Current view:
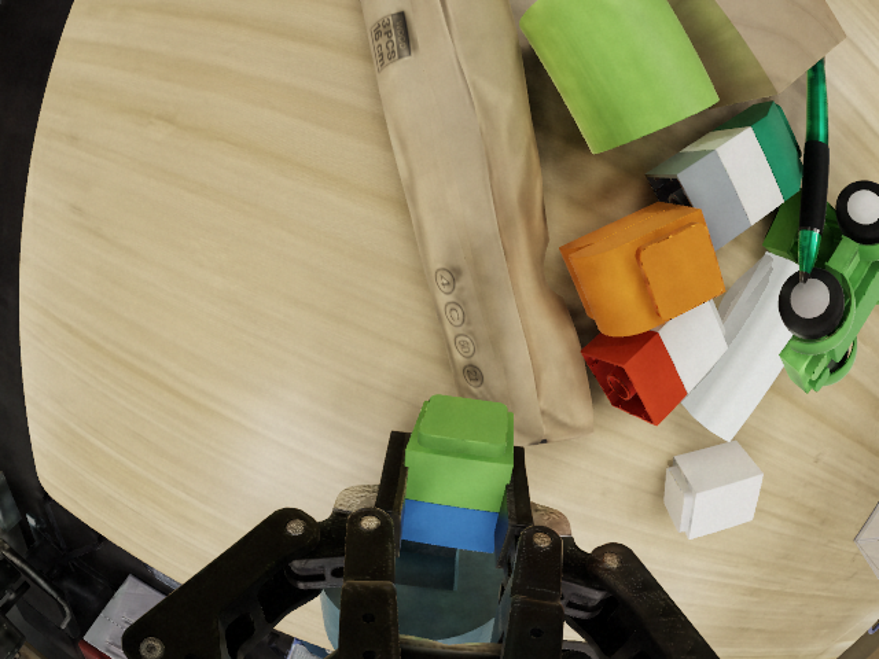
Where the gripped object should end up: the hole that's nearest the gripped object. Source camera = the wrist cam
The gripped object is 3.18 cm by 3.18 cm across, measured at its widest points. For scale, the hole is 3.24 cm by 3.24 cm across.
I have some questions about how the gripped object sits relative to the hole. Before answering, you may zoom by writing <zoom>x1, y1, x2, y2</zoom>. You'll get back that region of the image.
<zoom>290, 340, 580, 630</zoom>
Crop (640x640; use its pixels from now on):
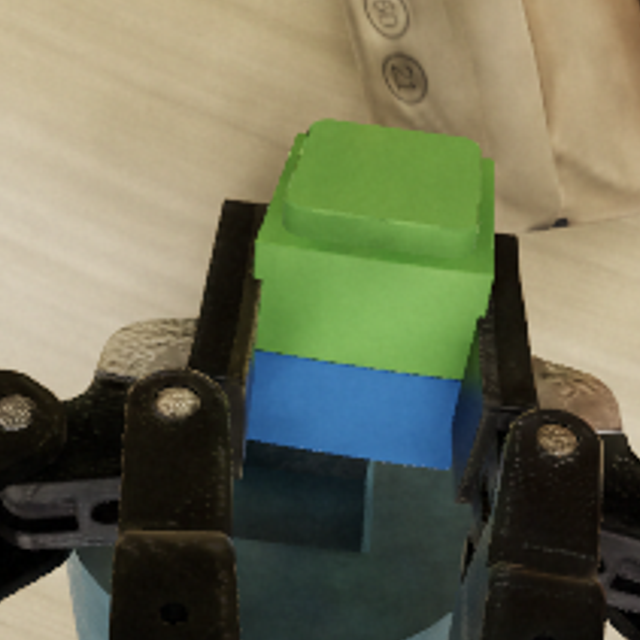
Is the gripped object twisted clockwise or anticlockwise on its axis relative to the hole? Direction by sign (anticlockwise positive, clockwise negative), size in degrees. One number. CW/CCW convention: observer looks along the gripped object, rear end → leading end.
-5
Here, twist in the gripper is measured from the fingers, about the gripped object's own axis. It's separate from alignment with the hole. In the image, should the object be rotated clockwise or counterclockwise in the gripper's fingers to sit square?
counterclockwise
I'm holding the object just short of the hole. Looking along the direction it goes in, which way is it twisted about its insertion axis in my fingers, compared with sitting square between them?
Clockwise
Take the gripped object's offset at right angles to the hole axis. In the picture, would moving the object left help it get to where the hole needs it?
Yes
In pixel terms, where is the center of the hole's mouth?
(282,474)
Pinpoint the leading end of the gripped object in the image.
(359,389)
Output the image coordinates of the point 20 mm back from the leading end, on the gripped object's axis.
(372,296)
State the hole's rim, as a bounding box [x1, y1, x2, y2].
[176, 402, 376, 553]
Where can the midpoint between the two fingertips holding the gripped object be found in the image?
(368,262)
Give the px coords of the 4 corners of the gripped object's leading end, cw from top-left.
(283,316), (459,342), (450,471), (244,439)
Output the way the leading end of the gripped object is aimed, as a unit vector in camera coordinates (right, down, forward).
[-0.08, 0.94, 0.33]
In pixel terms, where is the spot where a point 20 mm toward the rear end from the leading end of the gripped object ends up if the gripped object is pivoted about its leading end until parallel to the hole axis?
(374,296)
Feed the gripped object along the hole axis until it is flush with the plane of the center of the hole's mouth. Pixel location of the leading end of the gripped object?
(345,479)
